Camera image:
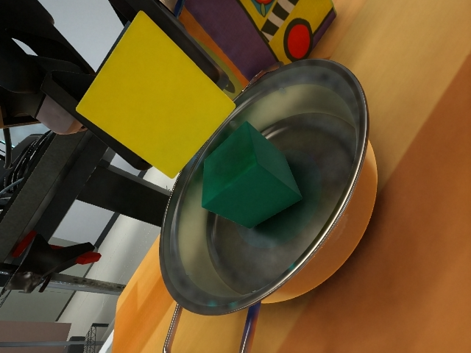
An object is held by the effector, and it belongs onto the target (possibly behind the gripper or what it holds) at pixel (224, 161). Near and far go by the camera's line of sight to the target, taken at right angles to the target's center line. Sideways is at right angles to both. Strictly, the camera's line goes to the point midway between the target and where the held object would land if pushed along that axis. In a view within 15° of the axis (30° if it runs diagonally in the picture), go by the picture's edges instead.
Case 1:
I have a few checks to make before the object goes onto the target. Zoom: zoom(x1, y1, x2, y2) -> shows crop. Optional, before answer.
zoom(70, 10, 340, 280)
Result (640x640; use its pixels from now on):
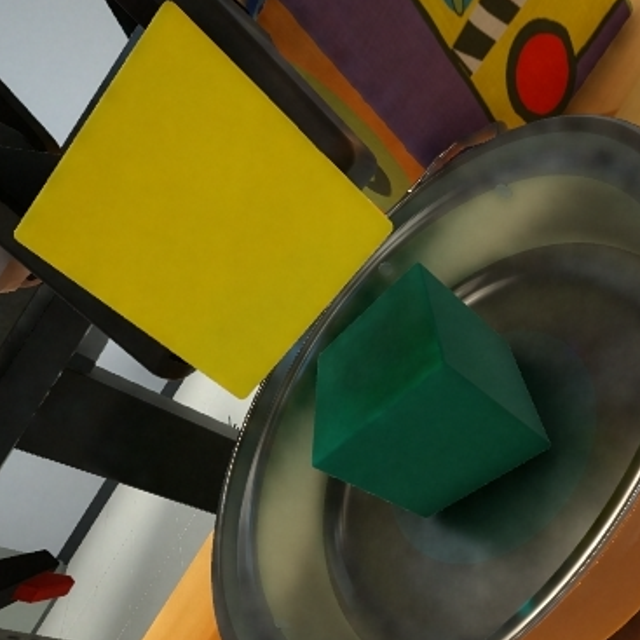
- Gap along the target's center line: 14 mm
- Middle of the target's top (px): (365, 358)
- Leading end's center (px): (319, 299)
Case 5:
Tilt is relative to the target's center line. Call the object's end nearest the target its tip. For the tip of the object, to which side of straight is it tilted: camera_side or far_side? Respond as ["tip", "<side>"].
["tip", "camera_side"]
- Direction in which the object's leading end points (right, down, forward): [0.72, 0.60, 0.34]
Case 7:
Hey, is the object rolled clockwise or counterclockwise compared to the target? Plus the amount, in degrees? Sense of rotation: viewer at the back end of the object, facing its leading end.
Counterclockwise, 17°
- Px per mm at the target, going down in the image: 5.7
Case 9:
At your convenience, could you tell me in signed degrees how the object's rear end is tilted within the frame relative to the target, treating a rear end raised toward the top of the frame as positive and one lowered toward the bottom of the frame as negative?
+6°
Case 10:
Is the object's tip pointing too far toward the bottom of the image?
Yes
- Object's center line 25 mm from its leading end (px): (172, 172)
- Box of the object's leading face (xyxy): [242, 222, 396, 404]
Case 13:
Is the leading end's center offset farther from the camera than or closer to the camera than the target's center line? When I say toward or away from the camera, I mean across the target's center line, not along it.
Closer
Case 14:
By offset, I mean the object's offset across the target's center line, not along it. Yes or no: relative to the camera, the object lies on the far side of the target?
No
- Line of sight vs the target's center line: 64°
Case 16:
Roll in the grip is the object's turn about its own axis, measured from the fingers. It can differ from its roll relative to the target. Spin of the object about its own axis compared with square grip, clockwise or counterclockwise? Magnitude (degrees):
Counterclockwise, 10°
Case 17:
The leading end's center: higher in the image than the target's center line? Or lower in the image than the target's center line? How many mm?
Higher, 4 mm
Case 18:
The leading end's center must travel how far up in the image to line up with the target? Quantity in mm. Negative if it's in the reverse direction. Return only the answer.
-4
